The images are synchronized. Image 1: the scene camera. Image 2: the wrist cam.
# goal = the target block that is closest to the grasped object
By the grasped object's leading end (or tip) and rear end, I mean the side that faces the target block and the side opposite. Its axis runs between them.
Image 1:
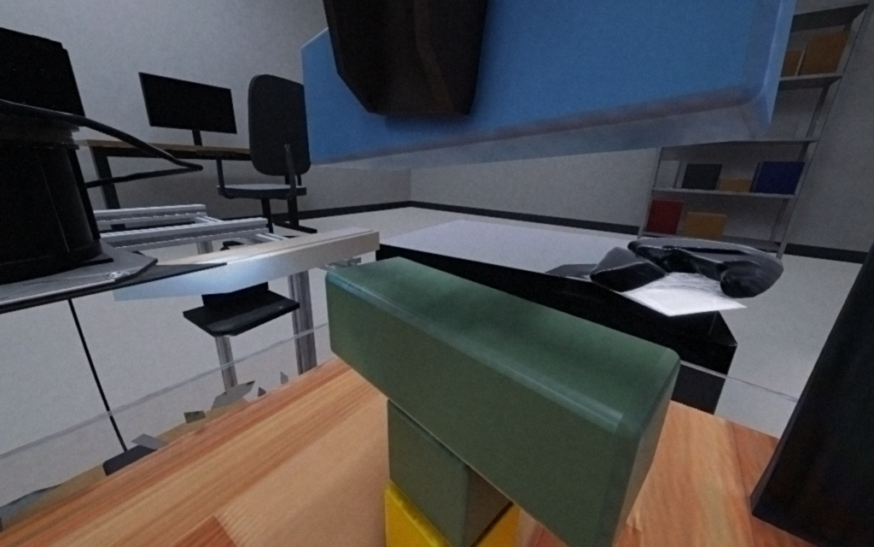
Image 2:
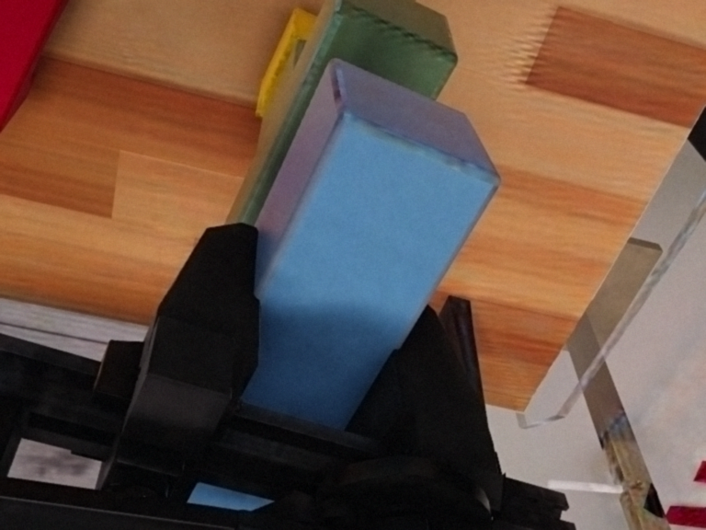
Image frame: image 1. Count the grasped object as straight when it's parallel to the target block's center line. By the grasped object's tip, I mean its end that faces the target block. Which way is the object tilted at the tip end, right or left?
Right
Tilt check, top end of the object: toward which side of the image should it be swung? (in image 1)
Right
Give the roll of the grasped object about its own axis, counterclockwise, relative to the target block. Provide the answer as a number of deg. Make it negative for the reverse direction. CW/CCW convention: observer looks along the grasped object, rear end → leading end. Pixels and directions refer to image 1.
0
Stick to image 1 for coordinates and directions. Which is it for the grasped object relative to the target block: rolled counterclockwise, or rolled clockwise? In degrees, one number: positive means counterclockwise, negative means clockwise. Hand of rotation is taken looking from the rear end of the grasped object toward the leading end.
0
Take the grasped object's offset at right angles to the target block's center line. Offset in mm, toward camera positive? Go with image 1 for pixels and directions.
2.1 mm
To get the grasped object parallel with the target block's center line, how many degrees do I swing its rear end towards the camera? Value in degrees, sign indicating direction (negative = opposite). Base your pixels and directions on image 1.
5
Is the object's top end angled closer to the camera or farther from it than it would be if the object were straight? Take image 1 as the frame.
It's angled farther from the camera.
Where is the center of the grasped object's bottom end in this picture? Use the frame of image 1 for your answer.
(468, 156)
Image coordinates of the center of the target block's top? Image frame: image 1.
(461, 300)
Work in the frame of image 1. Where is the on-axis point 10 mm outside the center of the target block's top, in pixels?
(463, 261)
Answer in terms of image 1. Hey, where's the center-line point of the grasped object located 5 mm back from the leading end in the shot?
(469, 131)
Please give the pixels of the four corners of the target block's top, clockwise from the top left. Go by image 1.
(321, 270), (399, 254), (685, 348), (636, 431)
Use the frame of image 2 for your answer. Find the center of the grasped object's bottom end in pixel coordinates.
(307, 270)
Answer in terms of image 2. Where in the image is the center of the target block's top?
(320, 189)
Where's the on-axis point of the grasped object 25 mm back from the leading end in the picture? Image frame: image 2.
(312, 343)
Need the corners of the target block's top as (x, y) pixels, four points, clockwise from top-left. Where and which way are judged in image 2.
(339, 1), (462, 59), (306, 330), (203, 294)
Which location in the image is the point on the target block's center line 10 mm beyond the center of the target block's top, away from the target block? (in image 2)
(319, 210)
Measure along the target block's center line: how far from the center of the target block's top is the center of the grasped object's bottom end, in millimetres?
33.3 mm
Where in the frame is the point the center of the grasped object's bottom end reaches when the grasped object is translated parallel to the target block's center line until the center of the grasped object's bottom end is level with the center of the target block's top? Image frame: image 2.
(311, 190)
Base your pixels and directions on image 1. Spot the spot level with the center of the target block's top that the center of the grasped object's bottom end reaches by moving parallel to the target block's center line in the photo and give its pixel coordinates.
(460, 303)
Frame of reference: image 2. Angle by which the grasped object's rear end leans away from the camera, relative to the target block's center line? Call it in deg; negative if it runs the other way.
-4
